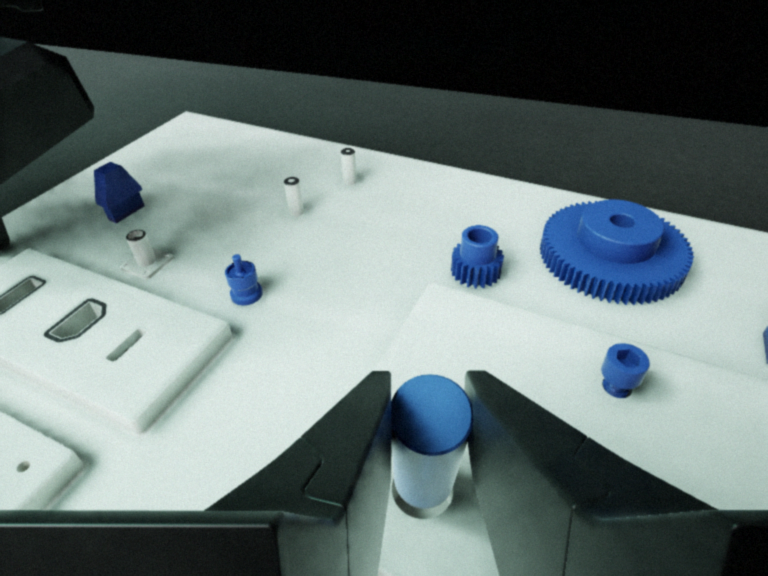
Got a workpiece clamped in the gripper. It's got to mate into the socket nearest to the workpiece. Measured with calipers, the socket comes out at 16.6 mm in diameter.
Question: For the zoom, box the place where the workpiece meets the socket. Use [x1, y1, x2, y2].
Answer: [240, 236, 580, 576]
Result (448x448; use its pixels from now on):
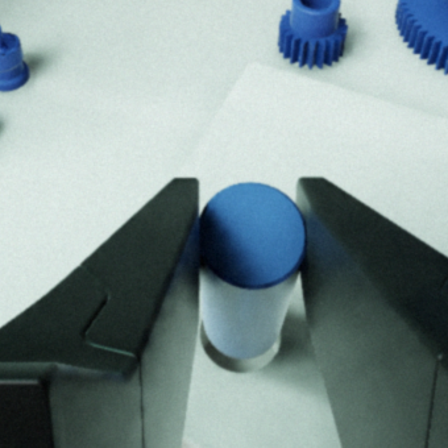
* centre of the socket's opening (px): [240, 332]
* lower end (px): [242, 318]
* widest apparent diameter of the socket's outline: 80 px
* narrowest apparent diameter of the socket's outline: 75 px
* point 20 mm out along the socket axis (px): [242, 282]
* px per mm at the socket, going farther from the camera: 4.5
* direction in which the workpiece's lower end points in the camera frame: [0.03, 0.55, 0.83]
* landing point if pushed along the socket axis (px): [241, 339]

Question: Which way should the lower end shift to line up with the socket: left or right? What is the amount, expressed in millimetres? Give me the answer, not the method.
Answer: 0 mm

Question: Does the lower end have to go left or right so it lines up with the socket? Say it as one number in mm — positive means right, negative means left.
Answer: 0

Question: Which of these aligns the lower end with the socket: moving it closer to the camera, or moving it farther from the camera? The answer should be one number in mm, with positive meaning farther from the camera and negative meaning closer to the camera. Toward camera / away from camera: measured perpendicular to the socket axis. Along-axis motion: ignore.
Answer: 2

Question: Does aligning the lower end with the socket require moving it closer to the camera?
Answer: no

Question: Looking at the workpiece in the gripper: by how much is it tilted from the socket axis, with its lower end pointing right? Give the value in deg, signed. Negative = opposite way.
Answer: -1

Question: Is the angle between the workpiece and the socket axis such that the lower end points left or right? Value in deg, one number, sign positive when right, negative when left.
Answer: -1

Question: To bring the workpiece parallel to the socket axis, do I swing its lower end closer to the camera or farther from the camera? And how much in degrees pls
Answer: closer, 14°

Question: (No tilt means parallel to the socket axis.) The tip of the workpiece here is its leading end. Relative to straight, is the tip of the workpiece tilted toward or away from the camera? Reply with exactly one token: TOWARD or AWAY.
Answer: AWAY
